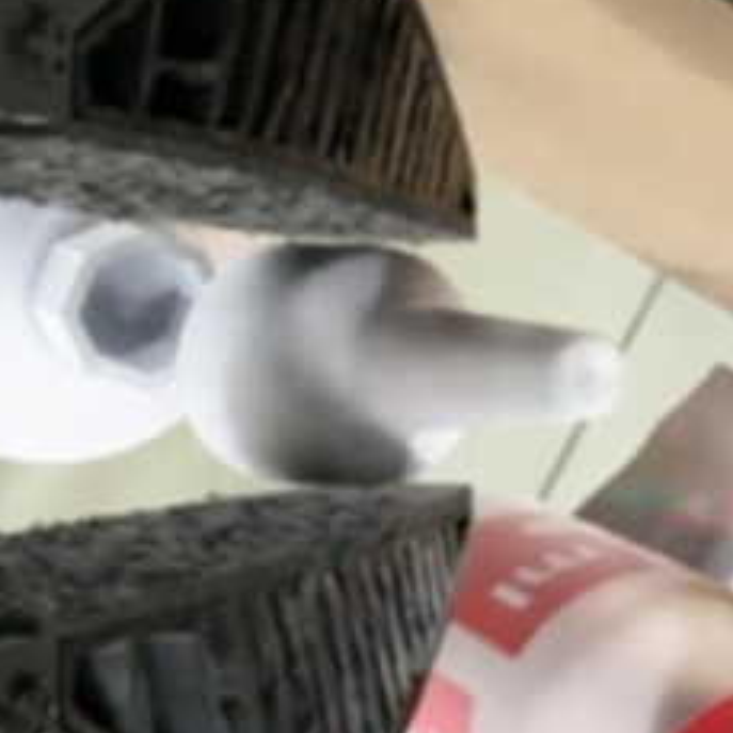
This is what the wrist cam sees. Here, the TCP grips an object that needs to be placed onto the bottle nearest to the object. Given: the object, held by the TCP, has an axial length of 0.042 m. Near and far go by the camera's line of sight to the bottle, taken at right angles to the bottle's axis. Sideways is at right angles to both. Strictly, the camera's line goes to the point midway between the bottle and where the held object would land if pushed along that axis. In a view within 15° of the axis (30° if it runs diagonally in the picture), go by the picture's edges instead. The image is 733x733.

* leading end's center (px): [288, 362]
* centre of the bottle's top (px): [147, 311]
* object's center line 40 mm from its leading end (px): [577, 374]
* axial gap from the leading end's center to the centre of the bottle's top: 33.9 mm
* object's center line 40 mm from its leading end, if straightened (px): [474, 440]
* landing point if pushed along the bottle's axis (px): [173, 313]
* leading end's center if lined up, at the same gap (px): [260, 360]
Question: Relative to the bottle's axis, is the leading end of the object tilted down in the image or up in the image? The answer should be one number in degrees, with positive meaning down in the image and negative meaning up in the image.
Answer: 10
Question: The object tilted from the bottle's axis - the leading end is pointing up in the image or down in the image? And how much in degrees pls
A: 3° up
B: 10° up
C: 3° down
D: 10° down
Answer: D
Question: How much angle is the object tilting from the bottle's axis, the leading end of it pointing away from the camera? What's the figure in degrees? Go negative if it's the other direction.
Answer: -7
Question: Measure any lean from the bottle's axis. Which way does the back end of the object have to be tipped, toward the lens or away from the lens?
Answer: Toward the lens
